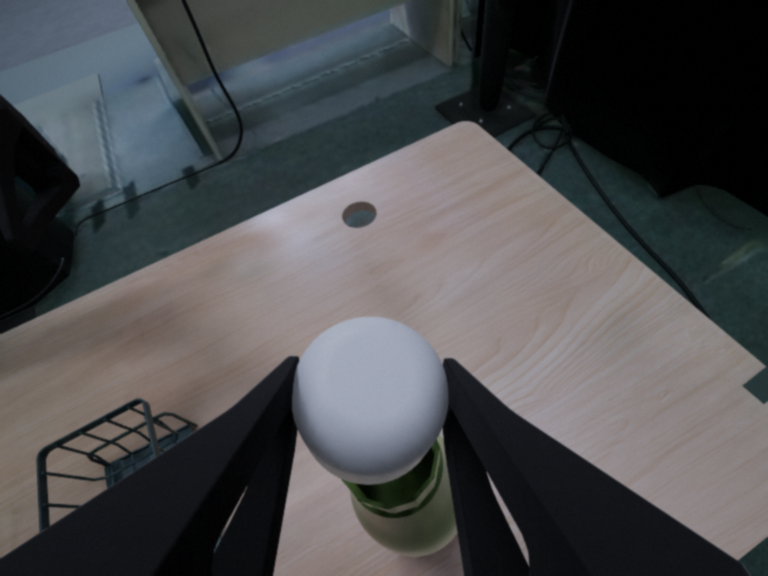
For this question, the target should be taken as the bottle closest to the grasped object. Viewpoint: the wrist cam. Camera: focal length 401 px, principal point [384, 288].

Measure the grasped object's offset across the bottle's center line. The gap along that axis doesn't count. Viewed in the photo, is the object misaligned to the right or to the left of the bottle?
Left
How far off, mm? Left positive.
2.6 mm
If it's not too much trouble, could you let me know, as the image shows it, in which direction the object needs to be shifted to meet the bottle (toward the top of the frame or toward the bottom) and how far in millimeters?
Toward the bottom of the frame, 7.4 mm
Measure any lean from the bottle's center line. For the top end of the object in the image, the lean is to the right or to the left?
right
